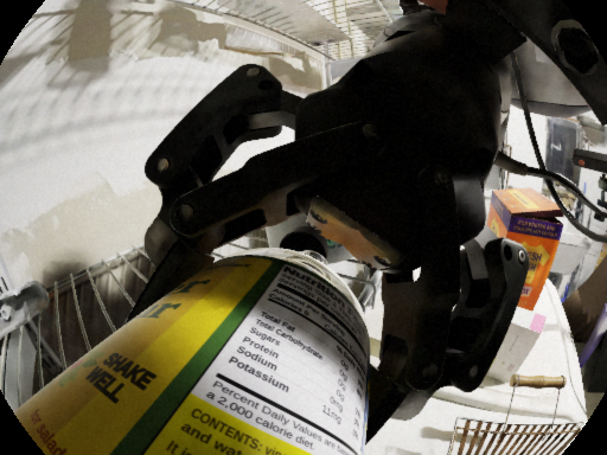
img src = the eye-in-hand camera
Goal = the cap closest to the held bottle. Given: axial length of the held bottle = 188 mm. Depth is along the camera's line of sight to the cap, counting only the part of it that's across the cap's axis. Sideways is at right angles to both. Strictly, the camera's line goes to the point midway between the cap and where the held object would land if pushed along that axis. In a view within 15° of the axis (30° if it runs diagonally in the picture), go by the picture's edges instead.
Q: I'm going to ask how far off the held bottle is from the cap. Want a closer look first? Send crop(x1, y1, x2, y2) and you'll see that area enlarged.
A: crop(190, 200, 410, 420)
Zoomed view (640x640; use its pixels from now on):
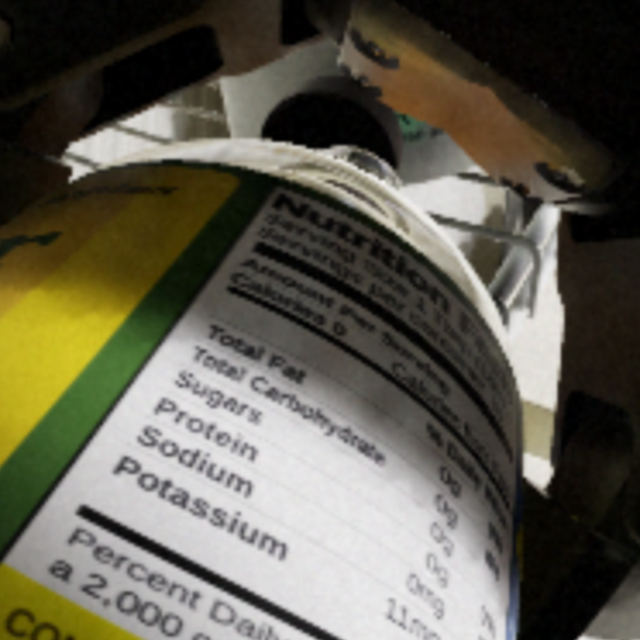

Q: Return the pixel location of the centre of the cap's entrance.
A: (325, 158)

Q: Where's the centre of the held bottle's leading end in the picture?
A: (347, 201)

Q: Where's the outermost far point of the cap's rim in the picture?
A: (299, 204)

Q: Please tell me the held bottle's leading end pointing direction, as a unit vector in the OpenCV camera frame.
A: [0.24, -0.25, 0.94]

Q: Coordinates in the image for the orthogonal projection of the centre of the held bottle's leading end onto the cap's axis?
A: (318, 169)

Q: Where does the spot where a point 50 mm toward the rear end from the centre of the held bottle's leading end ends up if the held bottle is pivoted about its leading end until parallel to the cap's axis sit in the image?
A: (257, 368)

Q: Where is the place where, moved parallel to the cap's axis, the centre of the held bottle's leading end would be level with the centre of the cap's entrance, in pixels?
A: (353, 189)

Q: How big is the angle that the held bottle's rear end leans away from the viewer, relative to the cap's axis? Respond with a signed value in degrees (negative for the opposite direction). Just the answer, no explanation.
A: -7

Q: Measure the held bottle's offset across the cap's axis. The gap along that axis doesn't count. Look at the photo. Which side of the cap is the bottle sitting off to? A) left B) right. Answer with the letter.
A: B

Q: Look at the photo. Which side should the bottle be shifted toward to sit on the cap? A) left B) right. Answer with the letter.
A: A

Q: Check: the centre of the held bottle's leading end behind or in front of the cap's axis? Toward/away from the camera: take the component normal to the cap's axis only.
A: behind

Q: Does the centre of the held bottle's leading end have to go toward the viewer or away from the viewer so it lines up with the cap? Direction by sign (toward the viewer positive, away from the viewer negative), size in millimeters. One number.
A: 3.2
